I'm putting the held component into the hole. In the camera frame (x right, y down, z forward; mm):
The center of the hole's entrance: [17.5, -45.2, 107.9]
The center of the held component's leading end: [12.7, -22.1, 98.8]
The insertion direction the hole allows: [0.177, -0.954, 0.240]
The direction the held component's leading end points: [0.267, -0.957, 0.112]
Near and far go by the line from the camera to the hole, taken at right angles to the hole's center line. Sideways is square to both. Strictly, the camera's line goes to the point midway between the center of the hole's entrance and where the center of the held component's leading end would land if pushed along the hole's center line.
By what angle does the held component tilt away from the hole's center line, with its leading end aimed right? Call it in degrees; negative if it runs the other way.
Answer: 5.7

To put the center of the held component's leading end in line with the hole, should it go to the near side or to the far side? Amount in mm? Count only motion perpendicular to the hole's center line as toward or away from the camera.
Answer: Far side, 3 mm

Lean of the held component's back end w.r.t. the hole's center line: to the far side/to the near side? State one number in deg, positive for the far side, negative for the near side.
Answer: 7.0
